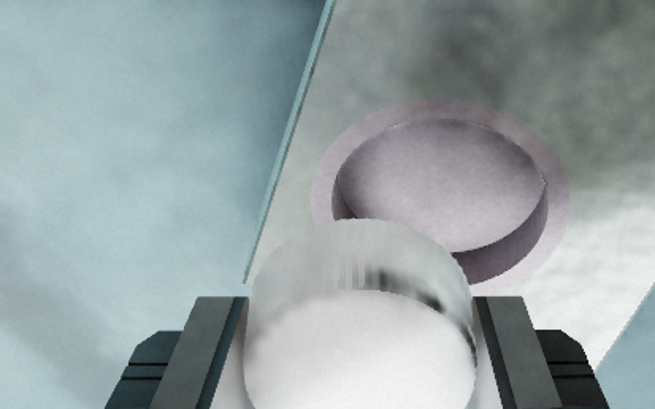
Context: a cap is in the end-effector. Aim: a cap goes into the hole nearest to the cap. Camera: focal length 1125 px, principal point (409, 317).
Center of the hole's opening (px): (439, 209)
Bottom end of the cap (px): (361, 302)
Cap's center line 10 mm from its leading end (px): (360, 349)
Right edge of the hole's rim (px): (547, 217)
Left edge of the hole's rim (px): (331, 200)
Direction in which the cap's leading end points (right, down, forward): [-0.02, -0.66, 0.75]
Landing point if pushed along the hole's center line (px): (375, 175)
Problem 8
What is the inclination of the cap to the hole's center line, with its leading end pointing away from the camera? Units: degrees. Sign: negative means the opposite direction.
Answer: 3.8
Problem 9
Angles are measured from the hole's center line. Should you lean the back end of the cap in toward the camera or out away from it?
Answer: away
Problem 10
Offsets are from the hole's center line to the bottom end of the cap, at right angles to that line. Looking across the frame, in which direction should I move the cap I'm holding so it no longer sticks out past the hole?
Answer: To the right.
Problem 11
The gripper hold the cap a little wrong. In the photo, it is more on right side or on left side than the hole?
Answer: Left side
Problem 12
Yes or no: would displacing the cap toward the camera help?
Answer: No
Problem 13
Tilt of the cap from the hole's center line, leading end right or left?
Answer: Left
